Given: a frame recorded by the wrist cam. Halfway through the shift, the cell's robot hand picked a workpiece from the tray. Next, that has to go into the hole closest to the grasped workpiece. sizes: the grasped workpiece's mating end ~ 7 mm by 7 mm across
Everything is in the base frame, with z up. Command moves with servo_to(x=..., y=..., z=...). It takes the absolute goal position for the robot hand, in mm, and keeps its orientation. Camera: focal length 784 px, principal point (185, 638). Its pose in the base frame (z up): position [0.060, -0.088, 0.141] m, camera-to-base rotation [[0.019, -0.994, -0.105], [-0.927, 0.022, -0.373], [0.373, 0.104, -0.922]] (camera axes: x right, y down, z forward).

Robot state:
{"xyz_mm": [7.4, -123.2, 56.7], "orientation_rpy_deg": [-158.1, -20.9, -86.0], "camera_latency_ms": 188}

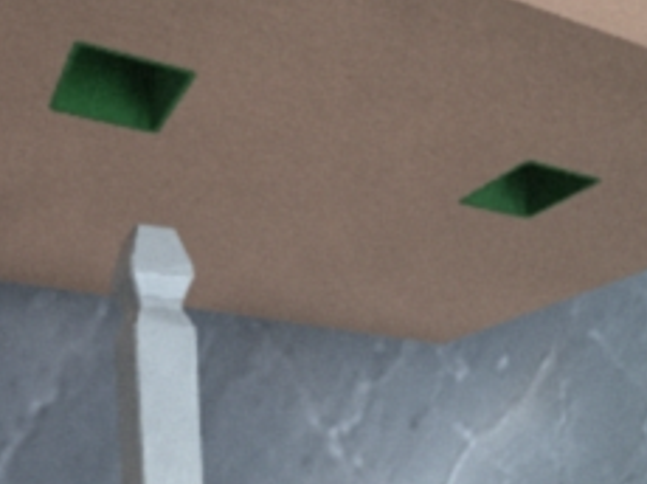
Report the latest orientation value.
[-158.1, -20.9, -86.0]
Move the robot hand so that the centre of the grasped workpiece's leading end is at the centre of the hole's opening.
servo_to(x=18.9, y=-118.8, z=60.0)
